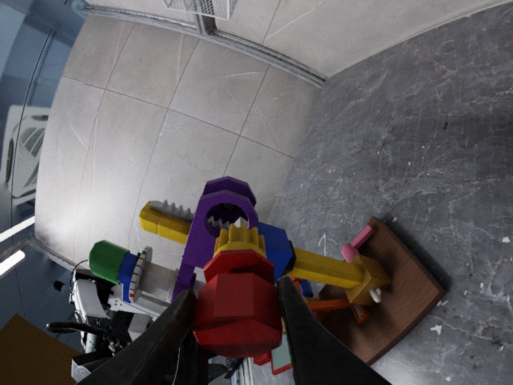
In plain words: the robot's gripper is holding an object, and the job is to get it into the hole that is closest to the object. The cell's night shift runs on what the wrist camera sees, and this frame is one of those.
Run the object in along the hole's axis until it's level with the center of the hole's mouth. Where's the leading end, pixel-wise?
(241, 199)
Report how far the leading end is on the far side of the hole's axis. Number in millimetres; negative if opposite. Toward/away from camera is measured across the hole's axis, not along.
-4.8
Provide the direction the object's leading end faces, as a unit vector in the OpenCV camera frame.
[-0.04, -0.43, 0.90]
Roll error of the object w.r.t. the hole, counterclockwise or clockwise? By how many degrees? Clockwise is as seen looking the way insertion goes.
Unclear from this view: probably between 40 degrees clockwise and 11 degrees clockwise. I'd look again from closer, or from another side.
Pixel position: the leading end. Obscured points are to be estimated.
(241, 220)
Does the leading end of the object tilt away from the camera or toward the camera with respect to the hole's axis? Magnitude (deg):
Toward, 3 degrees
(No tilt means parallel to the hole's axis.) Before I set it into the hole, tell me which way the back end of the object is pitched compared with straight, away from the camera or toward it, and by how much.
Away from the camera by 3°
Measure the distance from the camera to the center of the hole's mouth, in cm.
18.2 cm
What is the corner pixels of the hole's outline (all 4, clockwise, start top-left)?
(226, 198), (235, 201), (231, 210), (222, 206)
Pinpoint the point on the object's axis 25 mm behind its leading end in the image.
(240, 244)
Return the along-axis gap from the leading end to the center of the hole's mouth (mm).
32.3 mm
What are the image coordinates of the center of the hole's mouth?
(229, 204)
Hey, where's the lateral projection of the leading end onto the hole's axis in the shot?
(226, 226)
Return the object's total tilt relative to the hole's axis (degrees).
3 degrees
